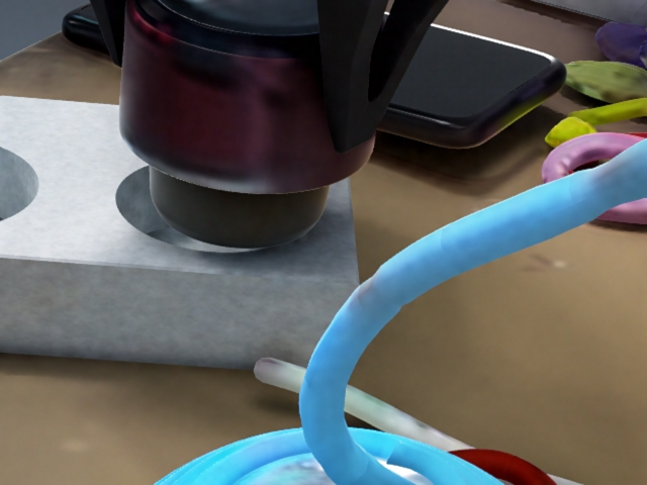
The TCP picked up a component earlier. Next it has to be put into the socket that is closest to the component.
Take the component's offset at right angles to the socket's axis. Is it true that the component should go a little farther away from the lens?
Yes
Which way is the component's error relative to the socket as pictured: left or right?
Right
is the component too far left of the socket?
no
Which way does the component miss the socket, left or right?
right
